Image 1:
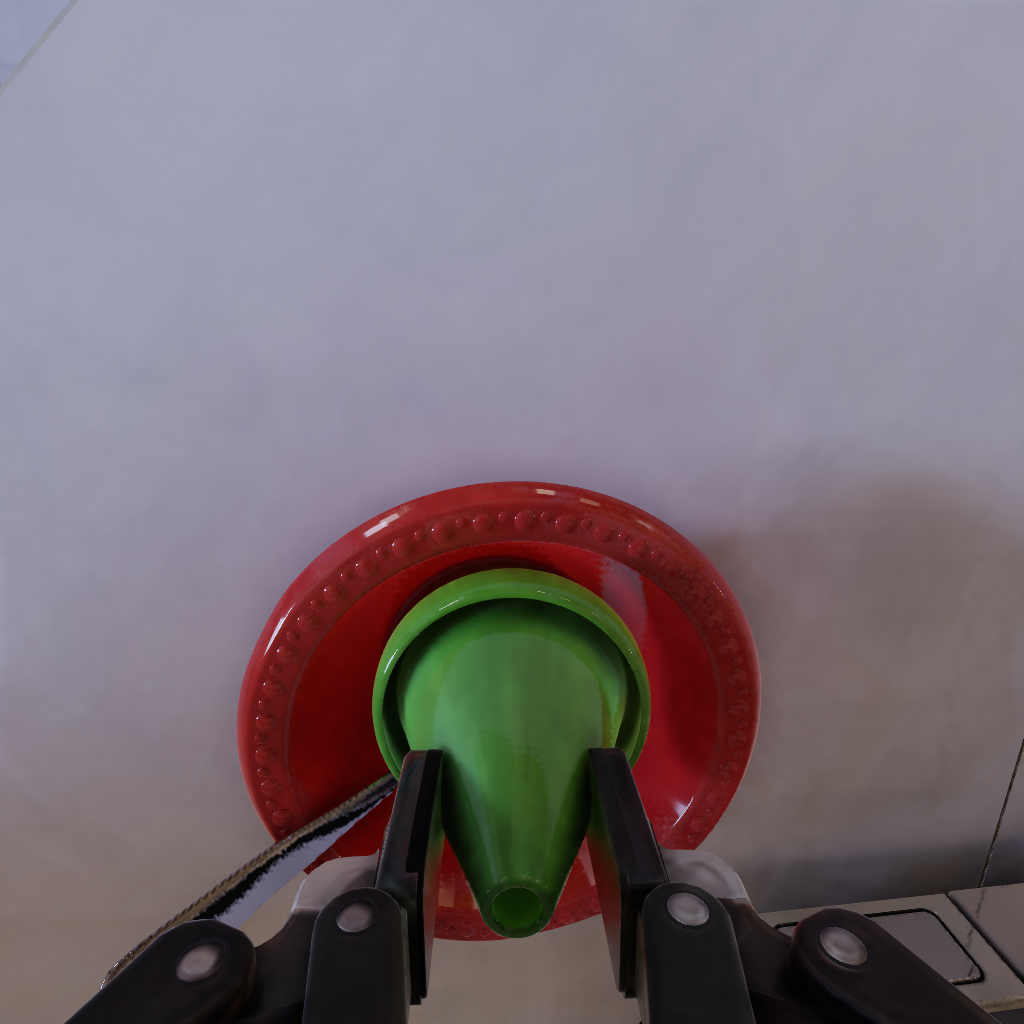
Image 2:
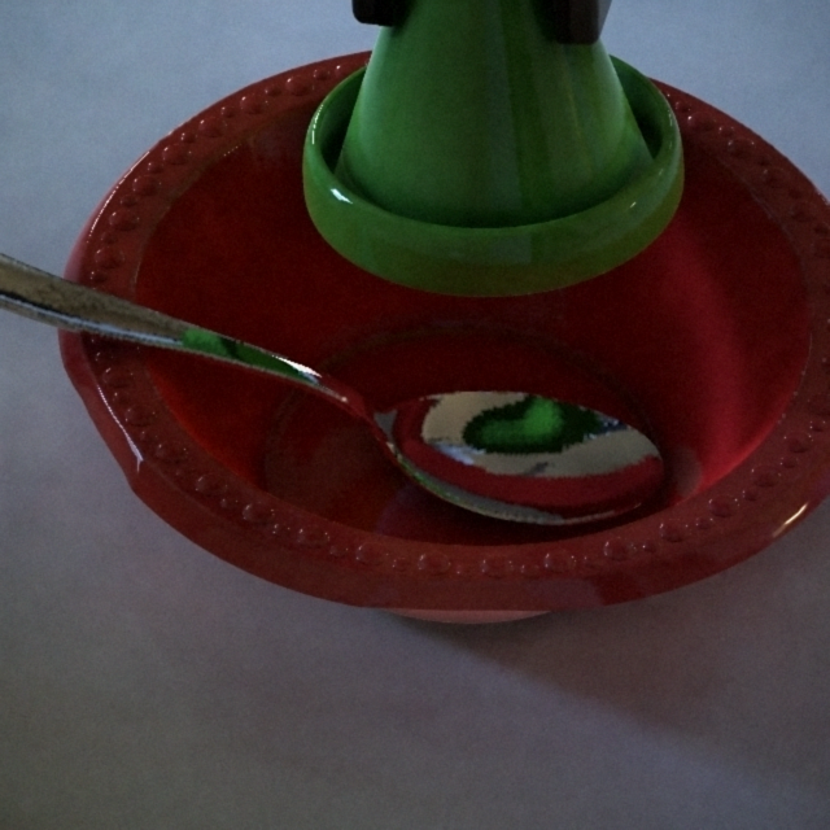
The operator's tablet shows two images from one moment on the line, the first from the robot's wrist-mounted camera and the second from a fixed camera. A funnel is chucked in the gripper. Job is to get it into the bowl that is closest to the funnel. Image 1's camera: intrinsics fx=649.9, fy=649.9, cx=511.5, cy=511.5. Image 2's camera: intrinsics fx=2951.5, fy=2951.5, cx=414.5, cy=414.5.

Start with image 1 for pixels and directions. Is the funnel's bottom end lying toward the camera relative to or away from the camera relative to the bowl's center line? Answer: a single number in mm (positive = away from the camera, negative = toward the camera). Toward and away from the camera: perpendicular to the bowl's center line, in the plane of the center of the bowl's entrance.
-22
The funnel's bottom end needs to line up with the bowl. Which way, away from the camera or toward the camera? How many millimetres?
away, 22 mm
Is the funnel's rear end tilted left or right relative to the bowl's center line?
left
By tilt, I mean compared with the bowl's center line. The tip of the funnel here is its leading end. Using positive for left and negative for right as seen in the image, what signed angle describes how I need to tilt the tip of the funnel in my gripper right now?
5°
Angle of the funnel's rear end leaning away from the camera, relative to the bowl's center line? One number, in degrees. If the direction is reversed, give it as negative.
-5
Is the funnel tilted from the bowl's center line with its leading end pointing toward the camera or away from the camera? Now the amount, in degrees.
away, 5 degrees
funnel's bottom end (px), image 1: (511, 692)
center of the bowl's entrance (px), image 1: (512, 748)
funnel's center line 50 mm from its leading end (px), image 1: (516, 826)
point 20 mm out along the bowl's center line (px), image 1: (521, 799)
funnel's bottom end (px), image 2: (493, 186)
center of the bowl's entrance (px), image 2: (473, 289)
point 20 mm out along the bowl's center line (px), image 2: (477, 206)
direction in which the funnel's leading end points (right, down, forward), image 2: [0.05, 0.77, 0.64]
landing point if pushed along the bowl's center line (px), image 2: (492, 211)
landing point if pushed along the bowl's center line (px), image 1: (509, 680)
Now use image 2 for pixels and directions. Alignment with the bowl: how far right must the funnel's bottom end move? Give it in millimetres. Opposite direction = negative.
-3
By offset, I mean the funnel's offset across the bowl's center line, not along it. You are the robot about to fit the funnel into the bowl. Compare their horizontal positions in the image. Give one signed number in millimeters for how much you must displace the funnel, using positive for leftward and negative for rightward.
+3 mm
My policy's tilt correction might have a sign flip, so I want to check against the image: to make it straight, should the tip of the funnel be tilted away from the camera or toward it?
The tip should be tilted away from the camera.
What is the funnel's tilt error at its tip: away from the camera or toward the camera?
The tip is off by 5° toward the camera.
